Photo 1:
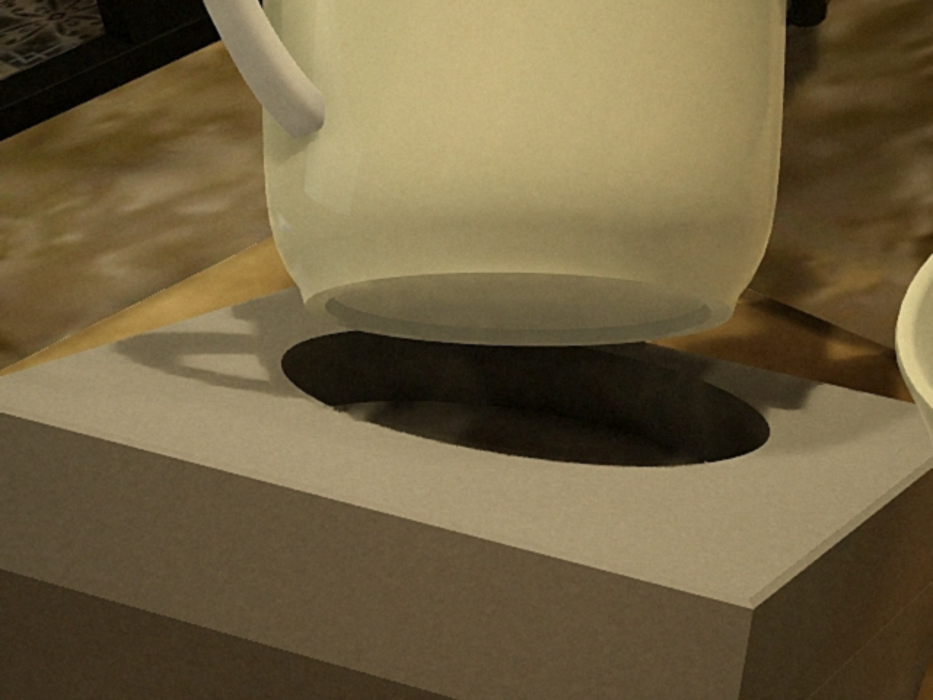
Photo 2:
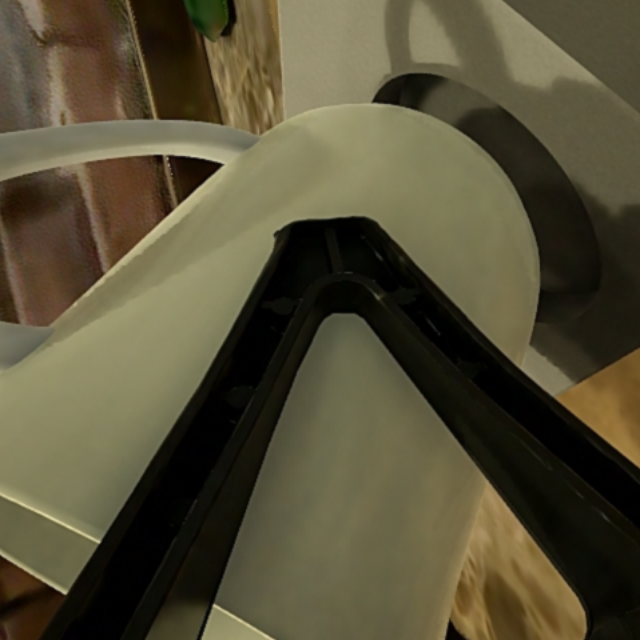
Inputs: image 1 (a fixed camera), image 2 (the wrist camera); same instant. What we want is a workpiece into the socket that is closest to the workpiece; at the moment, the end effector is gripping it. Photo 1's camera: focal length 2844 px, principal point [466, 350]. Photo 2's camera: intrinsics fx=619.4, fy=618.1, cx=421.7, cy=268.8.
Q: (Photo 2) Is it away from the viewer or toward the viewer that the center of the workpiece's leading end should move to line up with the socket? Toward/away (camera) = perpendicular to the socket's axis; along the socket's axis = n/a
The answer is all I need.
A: toward
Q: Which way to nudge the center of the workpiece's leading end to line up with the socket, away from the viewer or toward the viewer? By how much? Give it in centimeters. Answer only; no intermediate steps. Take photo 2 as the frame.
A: toward, 0.31 cm
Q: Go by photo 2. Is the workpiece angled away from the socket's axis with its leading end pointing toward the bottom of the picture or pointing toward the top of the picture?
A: up
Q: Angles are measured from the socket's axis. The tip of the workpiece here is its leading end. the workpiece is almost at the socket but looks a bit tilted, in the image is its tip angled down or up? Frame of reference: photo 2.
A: its tip is angled up.
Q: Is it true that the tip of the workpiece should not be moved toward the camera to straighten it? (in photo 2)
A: No
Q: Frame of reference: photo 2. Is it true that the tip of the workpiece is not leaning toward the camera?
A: Yes
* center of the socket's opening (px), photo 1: [525, 392]
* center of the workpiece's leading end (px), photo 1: [518, 311]
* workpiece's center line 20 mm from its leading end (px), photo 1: [520, 181]
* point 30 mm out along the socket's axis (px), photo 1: [553, 202]
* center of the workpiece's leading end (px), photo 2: [404, 218]
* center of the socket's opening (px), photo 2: [471, 210]
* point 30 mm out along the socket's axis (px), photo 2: [389, 283]
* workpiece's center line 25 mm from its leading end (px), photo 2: [361, 287]
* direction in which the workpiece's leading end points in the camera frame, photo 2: [0.37, -0.68, 0.64]
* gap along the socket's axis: 1.45 cm
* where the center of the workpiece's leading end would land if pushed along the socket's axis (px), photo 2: [443, 185]
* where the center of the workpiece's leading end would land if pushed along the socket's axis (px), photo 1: [504, 404]
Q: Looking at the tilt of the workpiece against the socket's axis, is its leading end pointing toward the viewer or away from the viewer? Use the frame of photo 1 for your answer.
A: toward
